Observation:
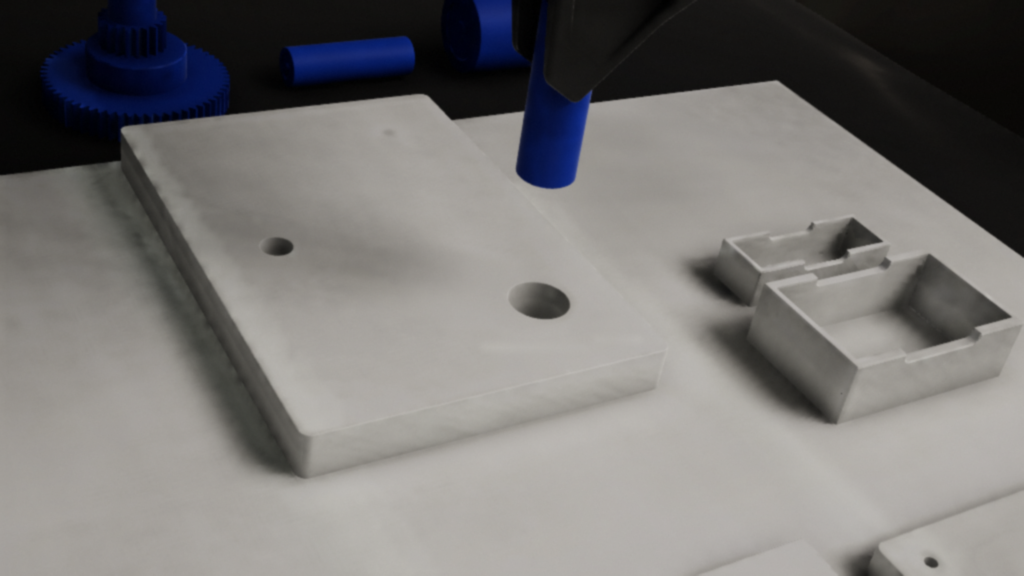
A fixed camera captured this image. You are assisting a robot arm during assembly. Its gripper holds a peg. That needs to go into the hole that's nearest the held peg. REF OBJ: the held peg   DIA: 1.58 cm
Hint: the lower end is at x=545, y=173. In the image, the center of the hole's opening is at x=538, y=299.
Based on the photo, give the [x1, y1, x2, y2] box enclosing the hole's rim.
[508, 281, 569, 318]
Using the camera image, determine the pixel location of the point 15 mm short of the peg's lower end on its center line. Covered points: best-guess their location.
x=554, y=123
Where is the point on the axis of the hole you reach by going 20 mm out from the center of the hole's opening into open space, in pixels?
x=551, y=239
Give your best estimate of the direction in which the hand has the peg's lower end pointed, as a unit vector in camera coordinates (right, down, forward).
[-0.13, 0.81, 0.58]
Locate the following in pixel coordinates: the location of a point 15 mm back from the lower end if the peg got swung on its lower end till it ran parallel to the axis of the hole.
x=555, y=122
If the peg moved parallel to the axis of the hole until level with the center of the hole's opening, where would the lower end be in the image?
x=522, y=290
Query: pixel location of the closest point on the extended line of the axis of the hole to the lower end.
x=562, y=183
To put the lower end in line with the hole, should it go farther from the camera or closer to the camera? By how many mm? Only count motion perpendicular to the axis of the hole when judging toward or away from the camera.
3 mm closer
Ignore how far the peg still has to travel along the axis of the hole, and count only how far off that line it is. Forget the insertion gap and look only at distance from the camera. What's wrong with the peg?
Too far from the camera.
